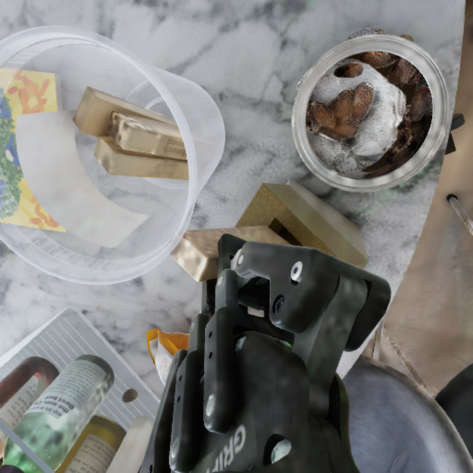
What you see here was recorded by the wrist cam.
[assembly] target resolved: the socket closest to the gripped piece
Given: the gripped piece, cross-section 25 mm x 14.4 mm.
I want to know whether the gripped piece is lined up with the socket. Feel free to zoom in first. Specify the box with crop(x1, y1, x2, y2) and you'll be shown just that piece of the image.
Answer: crop(140, 120, 340, 320)
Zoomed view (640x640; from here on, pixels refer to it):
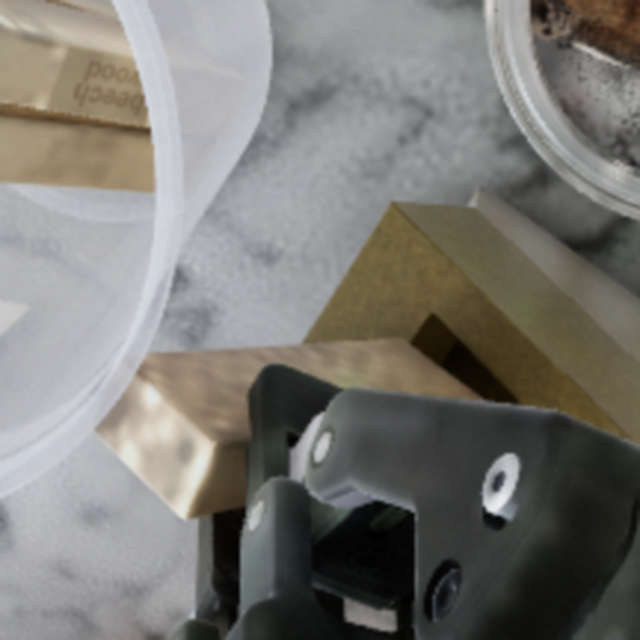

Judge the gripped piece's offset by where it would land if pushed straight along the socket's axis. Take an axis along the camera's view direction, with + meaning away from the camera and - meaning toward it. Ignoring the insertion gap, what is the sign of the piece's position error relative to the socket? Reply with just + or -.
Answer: +

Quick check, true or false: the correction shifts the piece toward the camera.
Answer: True

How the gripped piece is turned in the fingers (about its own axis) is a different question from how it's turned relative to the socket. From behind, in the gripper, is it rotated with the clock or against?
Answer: against

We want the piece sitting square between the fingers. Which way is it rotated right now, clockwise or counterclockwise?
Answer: Right now it's rotated counterclockwise, by 8.5°.

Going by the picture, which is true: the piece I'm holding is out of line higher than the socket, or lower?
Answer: lower

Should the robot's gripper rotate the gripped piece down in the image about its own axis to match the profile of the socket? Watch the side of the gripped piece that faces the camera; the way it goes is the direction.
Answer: Yes

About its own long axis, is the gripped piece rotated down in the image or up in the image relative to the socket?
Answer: Up

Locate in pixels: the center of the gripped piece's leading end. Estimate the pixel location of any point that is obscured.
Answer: [431, 401]

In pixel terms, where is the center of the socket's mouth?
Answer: [453, 389]

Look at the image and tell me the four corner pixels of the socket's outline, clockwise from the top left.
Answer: [431, 310], [524, 405], [474, 469], [387, 374]

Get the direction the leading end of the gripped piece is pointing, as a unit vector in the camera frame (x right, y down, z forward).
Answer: [0.65, -0.06, 0.76]

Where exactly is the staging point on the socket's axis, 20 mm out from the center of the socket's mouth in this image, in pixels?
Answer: [392, 396]

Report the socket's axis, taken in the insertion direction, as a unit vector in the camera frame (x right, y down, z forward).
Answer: [0.65, -0.06, 0.76]

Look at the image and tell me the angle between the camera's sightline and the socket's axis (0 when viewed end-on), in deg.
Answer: 34.4°

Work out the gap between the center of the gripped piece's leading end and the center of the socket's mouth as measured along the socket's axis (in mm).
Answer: 4.7 mm

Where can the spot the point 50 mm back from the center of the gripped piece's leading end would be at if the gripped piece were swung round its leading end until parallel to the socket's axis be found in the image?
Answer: [257, 422]

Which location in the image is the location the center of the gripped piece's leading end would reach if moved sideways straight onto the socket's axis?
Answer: [439, 391]
